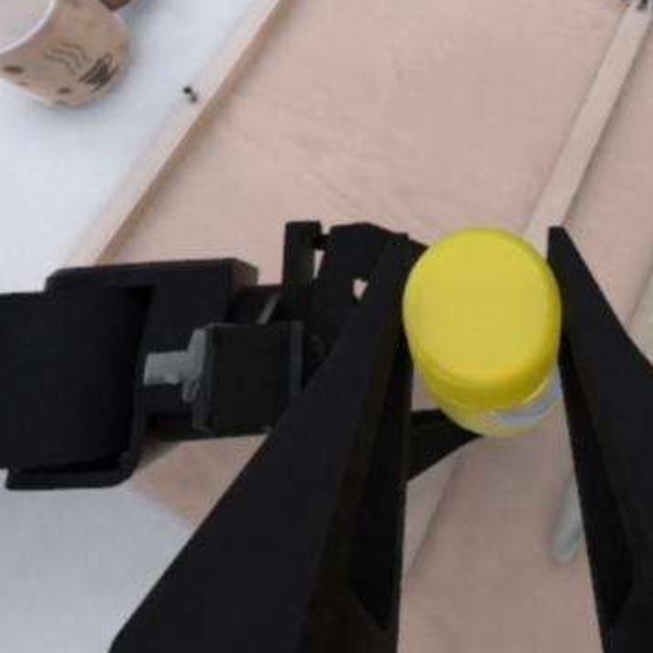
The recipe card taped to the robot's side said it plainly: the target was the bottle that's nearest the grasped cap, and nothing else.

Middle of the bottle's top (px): (513, 363)
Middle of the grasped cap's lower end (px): (483, 328)
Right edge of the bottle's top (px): (565, 363)
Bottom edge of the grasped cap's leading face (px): (484, 413)
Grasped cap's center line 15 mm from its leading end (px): (481, 303)
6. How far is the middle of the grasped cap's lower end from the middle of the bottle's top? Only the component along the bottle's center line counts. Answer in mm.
Can't tell exactly from nearly end-on: probably 17 to 35 mm. A look from the side would settle it.
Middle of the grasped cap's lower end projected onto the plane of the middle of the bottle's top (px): (481, 325)
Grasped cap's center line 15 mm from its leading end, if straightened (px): (484, 330)
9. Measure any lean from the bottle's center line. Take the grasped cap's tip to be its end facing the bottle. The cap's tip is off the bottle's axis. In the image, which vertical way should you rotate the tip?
Up
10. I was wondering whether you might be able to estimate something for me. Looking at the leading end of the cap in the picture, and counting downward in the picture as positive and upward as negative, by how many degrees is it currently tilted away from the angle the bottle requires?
+18°
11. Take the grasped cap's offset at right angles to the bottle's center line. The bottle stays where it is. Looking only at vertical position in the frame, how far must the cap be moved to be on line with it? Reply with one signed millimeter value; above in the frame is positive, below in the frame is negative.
-8.5 mm
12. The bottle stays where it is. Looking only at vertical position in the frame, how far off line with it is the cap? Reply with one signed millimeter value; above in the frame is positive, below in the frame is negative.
+8.5 mm
